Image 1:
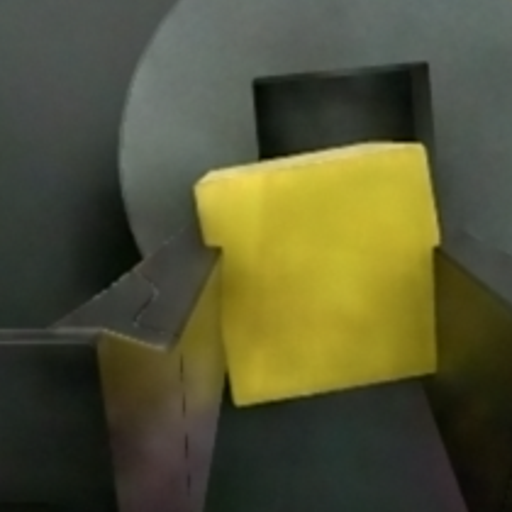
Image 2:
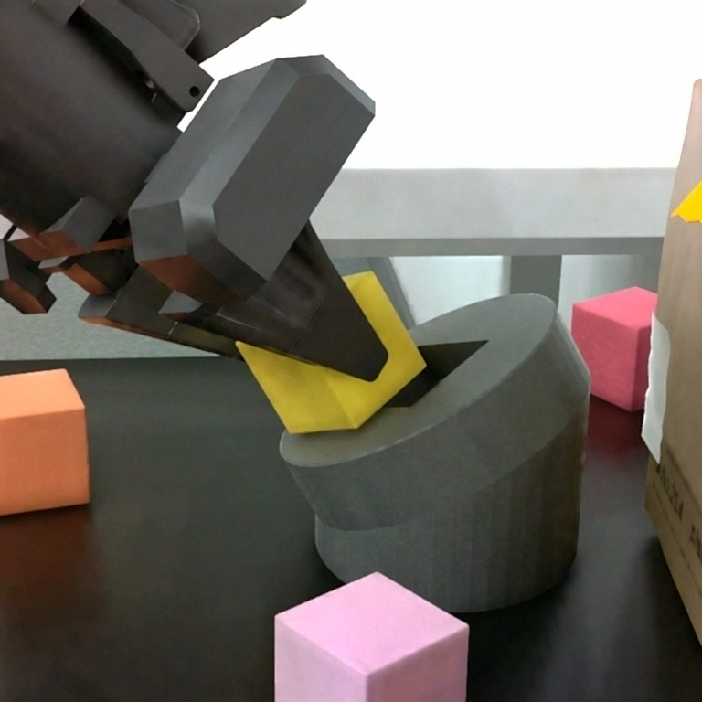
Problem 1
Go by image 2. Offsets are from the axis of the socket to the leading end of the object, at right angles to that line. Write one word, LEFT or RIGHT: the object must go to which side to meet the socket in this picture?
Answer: RIGHT
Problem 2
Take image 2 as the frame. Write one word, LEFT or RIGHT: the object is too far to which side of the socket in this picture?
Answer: LEFT
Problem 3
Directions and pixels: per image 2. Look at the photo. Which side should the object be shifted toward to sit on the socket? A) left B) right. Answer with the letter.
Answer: B
